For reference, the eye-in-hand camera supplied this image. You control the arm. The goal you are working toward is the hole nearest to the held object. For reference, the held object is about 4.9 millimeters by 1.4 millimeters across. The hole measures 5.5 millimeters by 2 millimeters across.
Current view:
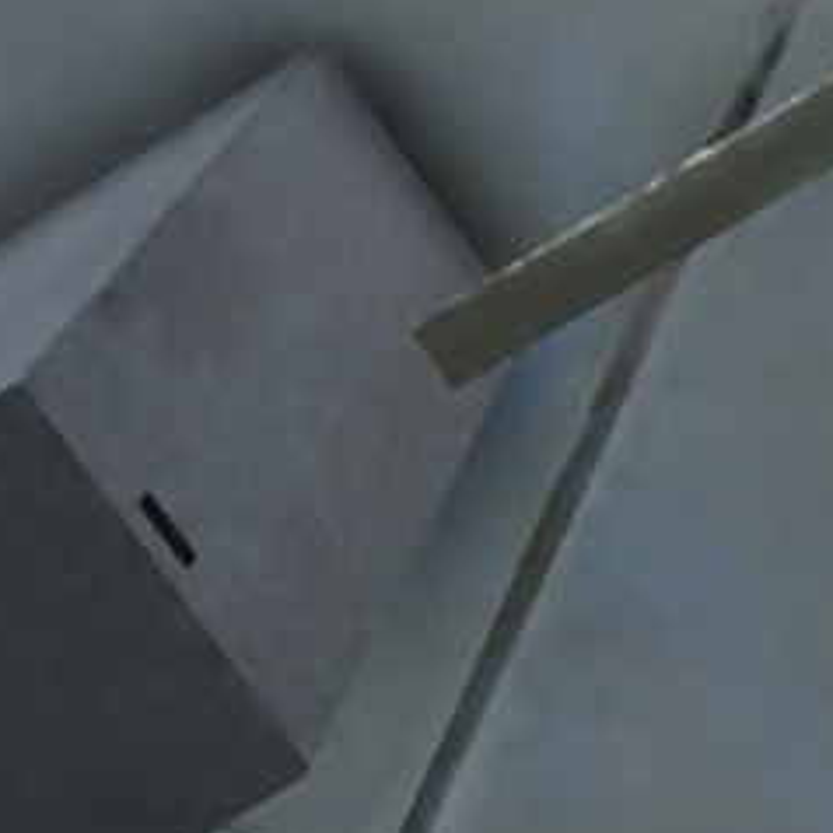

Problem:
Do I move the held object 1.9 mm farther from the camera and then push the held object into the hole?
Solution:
Yes. It's already straight, so go ahead.
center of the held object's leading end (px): (434, 356)
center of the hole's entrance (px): (167, 530)
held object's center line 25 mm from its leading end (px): (772, 156)
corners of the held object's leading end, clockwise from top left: (414, 321), (458, 382), (454, 391), (410, 329)
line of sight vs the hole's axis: 61°
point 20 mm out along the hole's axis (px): (424, 371)
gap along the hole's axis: 21.9 mm
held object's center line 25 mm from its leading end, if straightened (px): (766, 151)
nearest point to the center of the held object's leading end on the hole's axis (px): (449, 356)
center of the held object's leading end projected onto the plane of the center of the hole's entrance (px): (149, 532)
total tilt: 2°
